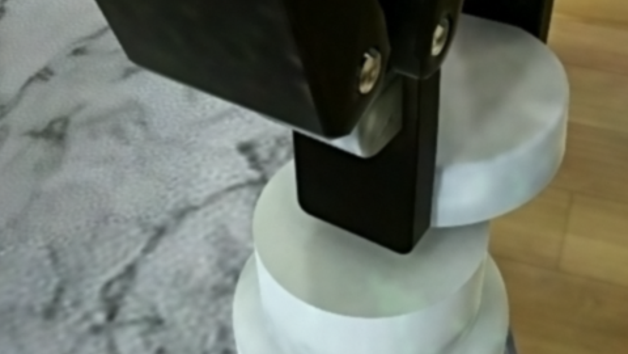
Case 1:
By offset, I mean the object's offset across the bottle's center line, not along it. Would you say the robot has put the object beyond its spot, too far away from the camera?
Yes
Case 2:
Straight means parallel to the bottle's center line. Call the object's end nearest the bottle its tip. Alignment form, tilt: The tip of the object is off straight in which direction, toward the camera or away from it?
The tip is off straight by 2.5° toward the camera.
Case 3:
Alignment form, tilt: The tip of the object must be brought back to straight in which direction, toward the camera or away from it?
The tip must be brought back 2.5° away from the camera.
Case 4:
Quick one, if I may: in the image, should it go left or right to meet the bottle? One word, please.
left
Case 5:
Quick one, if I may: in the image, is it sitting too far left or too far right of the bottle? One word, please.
right
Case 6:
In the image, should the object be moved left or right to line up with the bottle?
Left
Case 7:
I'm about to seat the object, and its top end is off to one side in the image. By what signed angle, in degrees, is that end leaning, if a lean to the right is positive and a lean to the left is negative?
-4.2°
